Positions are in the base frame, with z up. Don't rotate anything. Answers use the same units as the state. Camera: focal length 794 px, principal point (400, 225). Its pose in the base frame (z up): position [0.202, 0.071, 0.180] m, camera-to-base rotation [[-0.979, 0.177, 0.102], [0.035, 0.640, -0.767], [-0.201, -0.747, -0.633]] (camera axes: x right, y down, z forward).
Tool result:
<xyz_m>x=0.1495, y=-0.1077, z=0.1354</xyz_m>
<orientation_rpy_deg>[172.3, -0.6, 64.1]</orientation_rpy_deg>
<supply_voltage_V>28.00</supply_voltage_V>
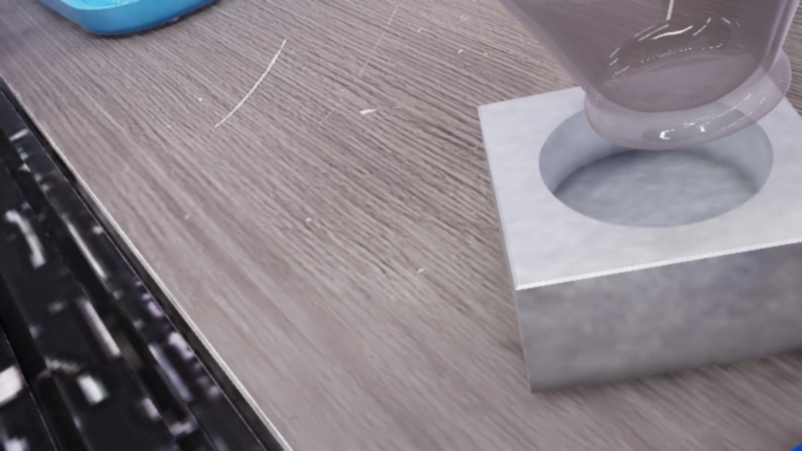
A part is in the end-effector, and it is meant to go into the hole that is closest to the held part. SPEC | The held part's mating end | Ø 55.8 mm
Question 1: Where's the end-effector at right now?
x=0.1495, y=-0.1077, z=0.1354
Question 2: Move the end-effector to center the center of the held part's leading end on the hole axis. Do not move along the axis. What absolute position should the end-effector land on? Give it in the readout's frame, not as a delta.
x=0.1569, y=-0.1111, z=0.1354
